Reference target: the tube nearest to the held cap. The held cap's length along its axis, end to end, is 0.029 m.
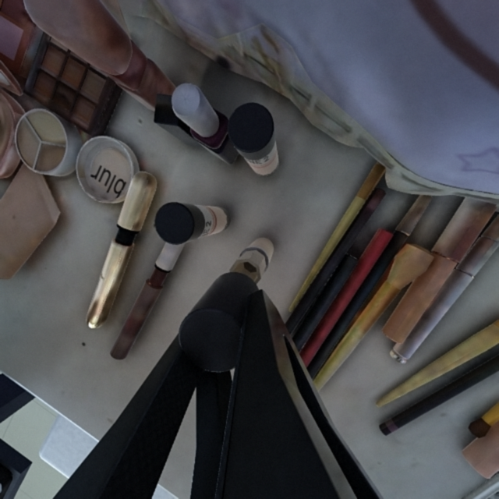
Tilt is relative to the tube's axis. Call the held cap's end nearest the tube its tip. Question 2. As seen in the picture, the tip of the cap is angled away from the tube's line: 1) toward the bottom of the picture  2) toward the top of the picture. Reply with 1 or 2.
2

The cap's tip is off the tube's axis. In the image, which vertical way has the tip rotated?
Up

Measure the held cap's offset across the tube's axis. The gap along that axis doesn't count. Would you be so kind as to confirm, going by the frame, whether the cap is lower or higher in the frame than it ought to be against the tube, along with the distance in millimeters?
Lower, 3.6 mm
